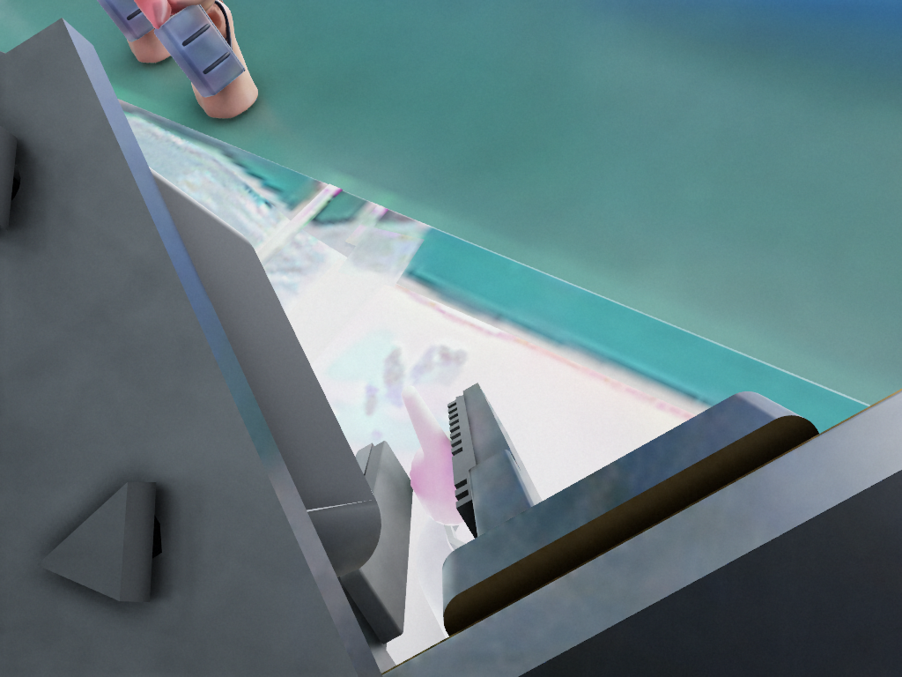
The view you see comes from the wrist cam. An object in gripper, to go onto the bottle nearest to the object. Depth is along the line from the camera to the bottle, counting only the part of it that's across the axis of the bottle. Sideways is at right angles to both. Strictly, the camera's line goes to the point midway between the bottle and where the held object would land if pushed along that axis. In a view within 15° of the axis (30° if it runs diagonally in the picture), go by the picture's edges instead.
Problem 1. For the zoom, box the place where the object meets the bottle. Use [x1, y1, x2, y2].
[350, 360, 590, 600]
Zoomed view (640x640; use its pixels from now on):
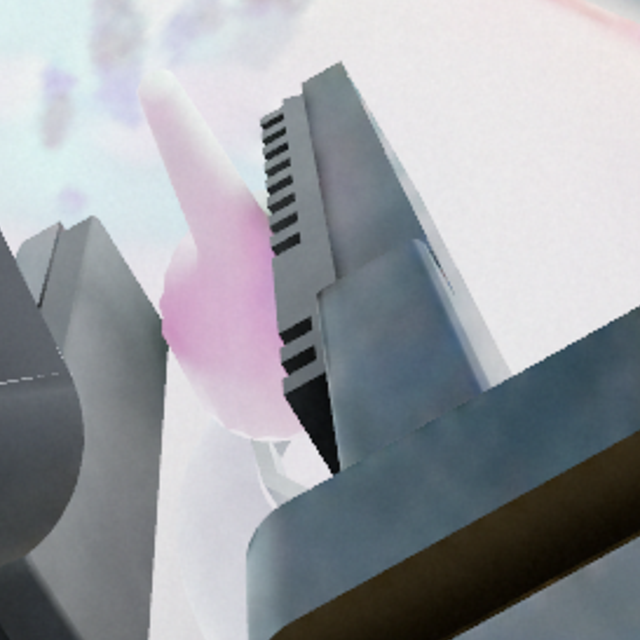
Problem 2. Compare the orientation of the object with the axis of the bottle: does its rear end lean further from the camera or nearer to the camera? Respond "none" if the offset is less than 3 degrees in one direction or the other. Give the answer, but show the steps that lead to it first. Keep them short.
If it were straight, the object would be seen about 27° from end-on
It's seen about 34° from end-on
Its rear end leans 34 - 27 = 7° further from the camera, so its lower end points nearer to the camera
Final answer: further
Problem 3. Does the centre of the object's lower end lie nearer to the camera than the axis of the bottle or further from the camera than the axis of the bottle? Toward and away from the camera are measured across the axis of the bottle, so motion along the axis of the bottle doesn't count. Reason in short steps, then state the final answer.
Lower end at (290, 349), bottle at (322, 434)
Gap along the axis ≈ 13.2 mm
Pushed straight on, it lands at (323, 413)
Its miss has a component of 18.1 px further from the camera
Scale that way ≈ 11.1 px/mm
Offset = 18.1 / 11.1 = 1.6 mm
Final answer: further
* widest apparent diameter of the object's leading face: 209 px
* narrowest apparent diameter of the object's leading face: 177 px
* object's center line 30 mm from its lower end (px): (170, 127)
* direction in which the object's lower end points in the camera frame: [0.28, 0.65, 0.70]
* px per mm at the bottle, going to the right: 12.0
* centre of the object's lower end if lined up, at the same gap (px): (289, 371)
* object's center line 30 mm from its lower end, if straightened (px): (195, 164)
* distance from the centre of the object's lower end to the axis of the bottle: 1.8 mm
